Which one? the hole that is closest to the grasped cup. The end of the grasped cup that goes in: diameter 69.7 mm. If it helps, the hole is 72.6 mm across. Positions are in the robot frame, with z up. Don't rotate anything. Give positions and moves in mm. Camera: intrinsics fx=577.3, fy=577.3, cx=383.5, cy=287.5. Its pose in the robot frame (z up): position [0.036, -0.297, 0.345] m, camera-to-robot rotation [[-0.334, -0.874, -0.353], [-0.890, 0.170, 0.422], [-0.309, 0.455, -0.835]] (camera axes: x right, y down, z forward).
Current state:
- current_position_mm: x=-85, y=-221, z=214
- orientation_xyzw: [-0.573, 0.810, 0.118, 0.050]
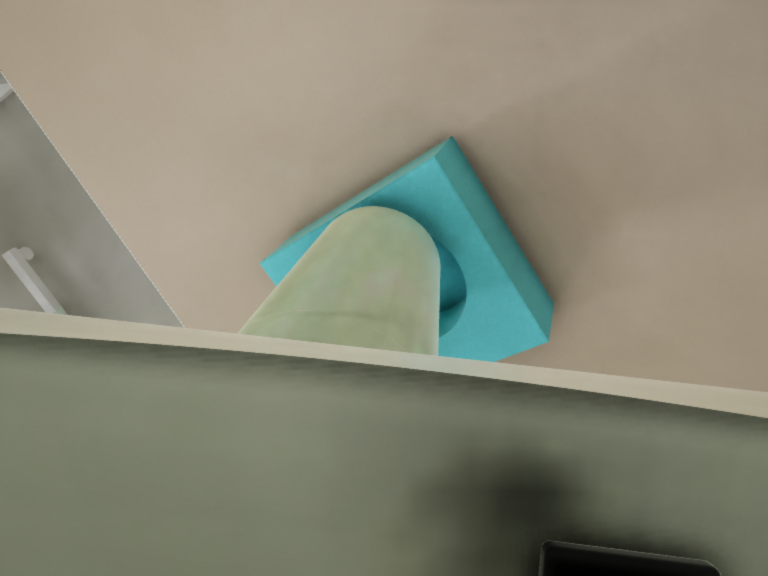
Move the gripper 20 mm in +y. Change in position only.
x=0, y=20, z=0

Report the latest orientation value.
[-0.573, 0.810, 0.118, 0.050]
